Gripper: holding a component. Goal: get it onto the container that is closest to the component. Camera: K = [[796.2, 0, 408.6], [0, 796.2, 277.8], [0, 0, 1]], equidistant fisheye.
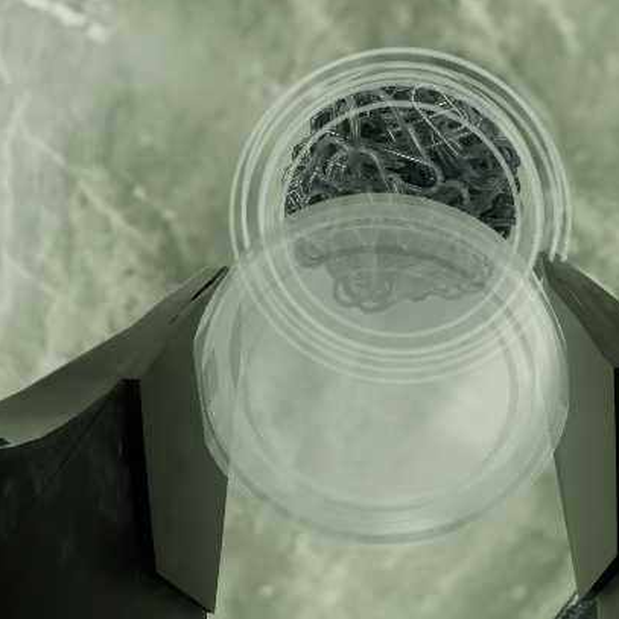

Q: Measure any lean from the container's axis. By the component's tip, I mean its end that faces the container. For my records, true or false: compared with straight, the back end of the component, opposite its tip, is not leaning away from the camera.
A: False
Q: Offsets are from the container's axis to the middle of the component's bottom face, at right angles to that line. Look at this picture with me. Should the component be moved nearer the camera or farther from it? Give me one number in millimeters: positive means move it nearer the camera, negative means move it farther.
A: +21.8 mm
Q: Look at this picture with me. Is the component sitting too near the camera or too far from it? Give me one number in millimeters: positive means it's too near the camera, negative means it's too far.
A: -21.8 mm
